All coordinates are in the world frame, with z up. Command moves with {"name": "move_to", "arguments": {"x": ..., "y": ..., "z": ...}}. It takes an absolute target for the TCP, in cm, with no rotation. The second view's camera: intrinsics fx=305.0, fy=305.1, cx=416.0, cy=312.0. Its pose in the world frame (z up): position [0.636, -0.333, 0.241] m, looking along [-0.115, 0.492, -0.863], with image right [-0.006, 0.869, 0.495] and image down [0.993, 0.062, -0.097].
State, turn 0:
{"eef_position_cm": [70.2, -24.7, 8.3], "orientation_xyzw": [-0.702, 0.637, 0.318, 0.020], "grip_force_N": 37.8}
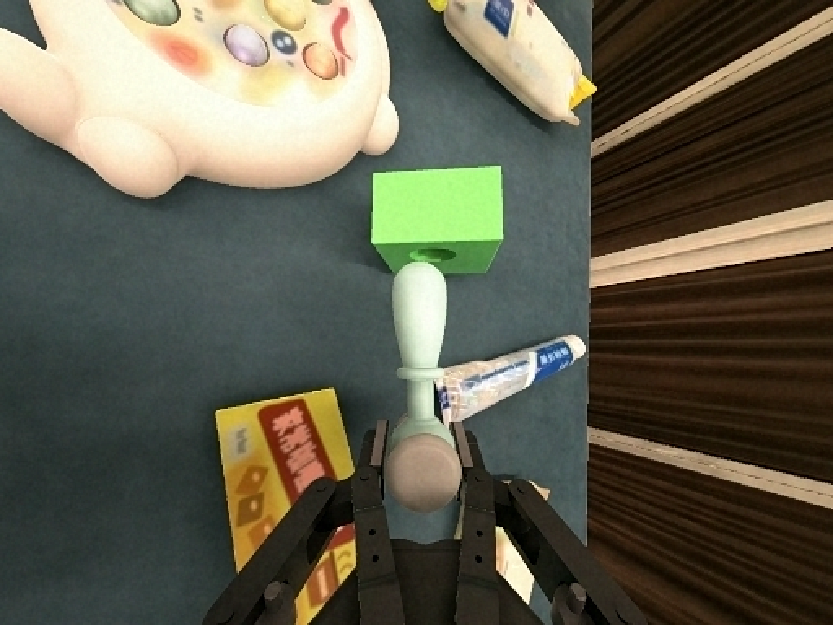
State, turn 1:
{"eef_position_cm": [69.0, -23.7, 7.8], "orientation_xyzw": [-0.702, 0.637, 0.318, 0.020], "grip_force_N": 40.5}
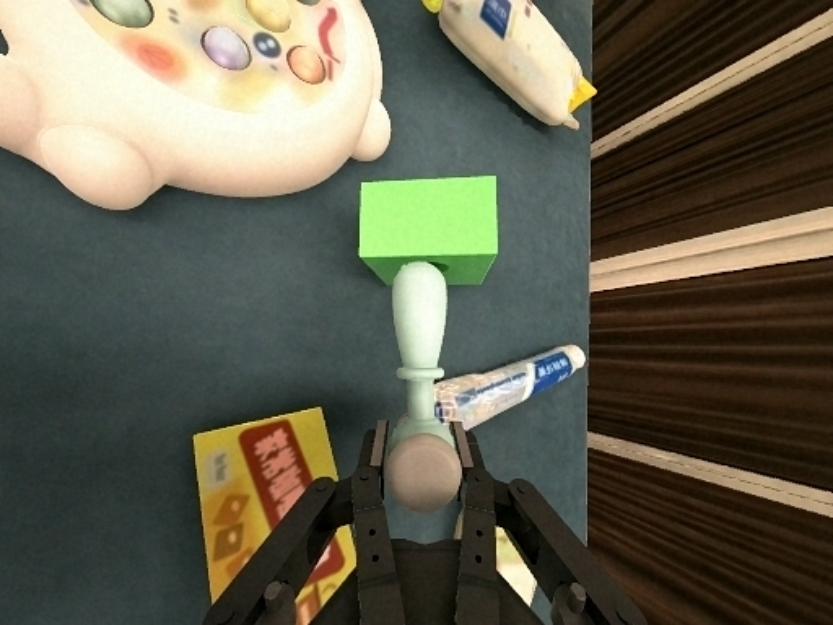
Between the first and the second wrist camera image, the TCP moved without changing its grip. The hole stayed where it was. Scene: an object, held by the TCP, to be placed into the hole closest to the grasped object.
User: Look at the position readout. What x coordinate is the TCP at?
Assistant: 69.0
